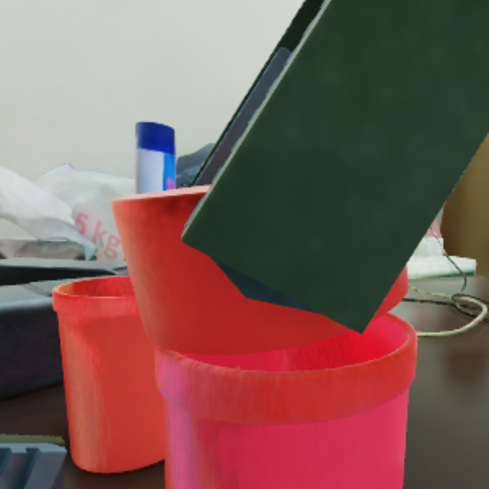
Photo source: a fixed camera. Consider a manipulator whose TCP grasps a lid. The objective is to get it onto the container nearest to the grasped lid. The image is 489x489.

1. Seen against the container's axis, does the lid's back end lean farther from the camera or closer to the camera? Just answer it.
Closer
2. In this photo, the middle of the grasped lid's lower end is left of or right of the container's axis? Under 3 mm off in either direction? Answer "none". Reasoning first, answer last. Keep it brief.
Leading end at (283, 292), container at (294, 324)
Gap along the axis ≈ 5.4 mm
Pushed straight on, it lands at (283, 317)
Its miss has a component of 10.6 px left
Scale that way ≈ 5.05 px/mm
Offset = 10.6 / 5.05 = 2.1 mm
So: none
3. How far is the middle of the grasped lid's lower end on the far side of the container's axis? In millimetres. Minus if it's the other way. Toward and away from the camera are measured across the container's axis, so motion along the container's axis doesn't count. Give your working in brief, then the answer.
Leading end at (283, 292), container at (294, 324)
Gap along the axis ≈ 5.4 mm
Pushed straight on, it lands at (283, 317)
Its miss has a component of 7.4 px farther from the camera
Scale that way ≈ 1.34 px/mm
Offset = 7.4 / 1.34 = 5.5 mm
So: 5.5
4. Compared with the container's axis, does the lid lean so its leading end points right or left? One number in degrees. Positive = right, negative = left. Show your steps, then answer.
Leading end at (283, 292)
10 mm back along its center line: (275, 244)
If it were straight, that would be at (284, 243)
The difference has a component of 8.6 px left
At about 5.09 px/mm, that's 8.6 / 5.09 = 1.7 mm
Its back end leans asin(1.7 / 10) = 10° that way, so its leading end points right
So: 10
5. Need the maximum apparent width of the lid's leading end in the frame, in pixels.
267
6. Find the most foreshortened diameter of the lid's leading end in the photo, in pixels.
86
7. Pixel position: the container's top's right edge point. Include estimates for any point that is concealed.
(412, 323)
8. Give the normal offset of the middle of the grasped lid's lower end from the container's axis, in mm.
5.9
